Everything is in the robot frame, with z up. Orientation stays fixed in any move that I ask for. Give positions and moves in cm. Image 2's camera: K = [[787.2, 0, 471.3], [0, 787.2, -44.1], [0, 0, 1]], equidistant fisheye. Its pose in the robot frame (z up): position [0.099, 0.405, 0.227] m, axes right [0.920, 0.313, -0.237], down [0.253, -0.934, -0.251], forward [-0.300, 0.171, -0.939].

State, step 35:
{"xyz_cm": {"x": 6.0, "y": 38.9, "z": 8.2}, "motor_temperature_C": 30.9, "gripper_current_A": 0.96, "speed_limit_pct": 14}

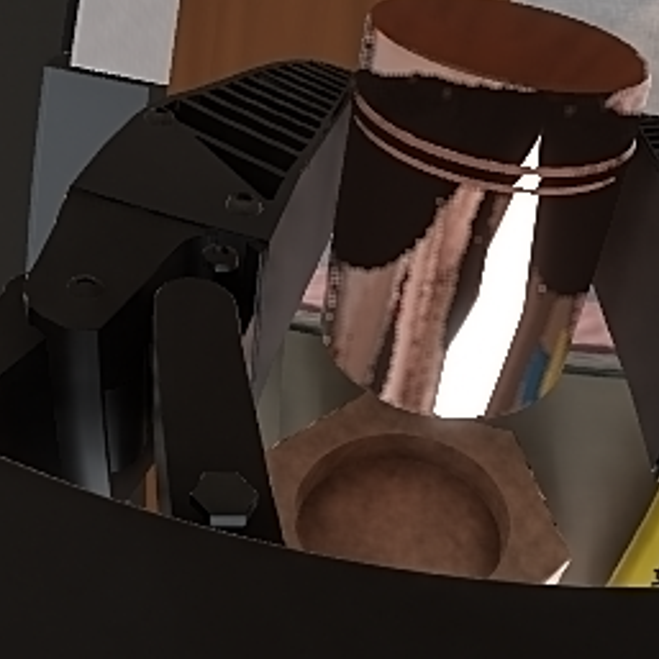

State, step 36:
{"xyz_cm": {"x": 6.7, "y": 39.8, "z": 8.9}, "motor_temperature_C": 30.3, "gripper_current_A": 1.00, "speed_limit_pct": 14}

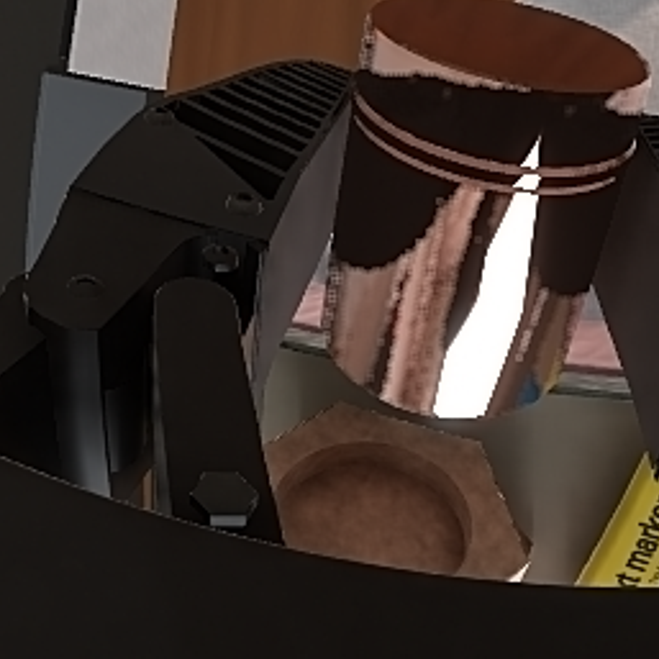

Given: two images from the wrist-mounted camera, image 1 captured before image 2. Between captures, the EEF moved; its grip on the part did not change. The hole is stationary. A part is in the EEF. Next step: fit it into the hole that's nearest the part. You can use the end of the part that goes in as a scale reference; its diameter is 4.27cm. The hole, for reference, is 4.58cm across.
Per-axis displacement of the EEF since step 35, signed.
{"x": 0.7, "y": 0.9, "z": 0.7}

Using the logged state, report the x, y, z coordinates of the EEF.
{"x": 6.7, "y": 39.8, "z": 8.9}

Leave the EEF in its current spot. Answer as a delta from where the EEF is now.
{"x": 0.0, "y": 0.0, "z": 0.0}
